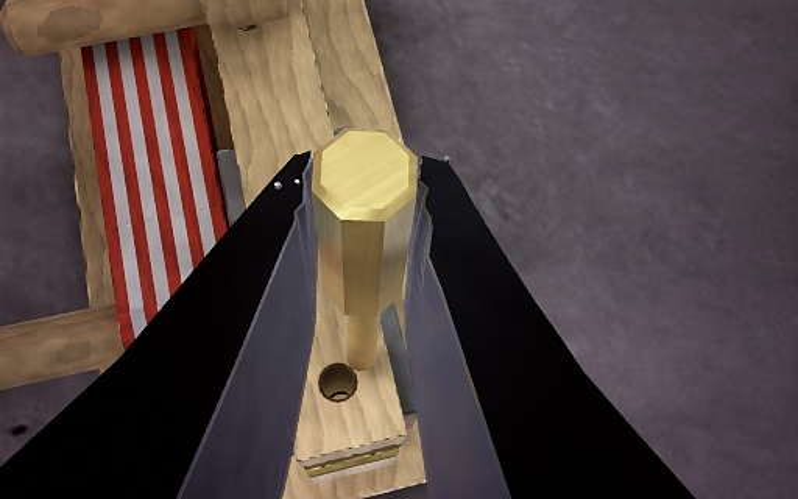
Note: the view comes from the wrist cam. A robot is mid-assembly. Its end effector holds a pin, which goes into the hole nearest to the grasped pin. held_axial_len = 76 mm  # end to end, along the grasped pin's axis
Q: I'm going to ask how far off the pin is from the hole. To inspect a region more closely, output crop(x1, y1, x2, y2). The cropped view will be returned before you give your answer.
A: crop(290, 270, 450, 430)
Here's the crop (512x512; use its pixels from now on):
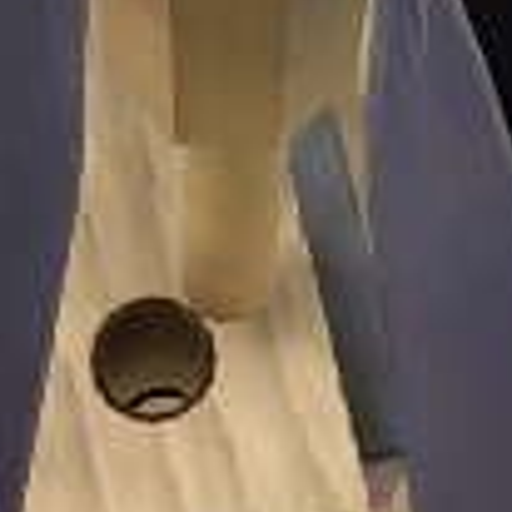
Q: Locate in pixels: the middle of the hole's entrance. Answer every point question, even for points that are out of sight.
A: (153,358)
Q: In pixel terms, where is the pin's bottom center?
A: (226,282)
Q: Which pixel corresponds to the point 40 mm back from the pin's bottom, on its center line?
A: (231,52)
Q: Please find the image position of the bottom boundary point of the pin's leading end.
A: (226,329)
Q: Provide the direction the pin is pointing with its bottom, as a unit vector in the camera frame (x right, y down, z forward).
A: [-0.05, 0.40, 0.92]
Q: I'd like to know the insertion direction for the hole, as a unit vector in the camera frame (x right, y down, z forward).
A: [-0.05, 0.34, 0.94]
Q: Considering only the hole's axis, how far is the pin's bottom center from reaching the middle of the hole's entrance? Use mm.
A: Hard to tell when looking along the axis: probably 0 to 5 mm. A look from the side would settle it.
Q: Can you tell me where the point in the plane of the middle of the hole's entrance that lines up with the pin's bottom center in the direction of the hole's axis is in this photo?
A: (226,285)
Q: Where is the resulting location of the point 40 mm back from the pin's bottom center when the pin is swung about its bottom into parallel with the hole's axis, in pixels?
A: (227,100)
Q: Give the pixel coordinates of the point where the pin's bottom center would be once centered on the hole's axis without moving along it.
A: (153,356)
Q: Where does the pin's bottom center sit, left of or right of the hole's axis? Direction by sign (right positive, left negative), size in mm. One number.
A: 4.4
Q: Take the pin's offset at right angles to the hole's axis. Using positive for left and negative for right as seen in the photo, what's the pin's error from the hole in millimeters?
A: -4.4 mm
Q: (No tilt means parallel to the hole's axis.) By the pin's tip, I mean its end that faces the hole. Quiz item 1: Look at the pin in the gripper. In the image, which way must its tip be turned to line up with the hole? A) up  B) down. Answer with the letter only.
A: A
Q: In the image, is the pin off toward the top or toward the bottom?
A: Top
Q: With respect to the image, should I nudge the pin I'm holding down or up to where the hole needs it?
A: down
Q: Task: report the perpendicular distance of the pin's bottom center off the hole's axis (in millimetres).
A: 6.4 mm
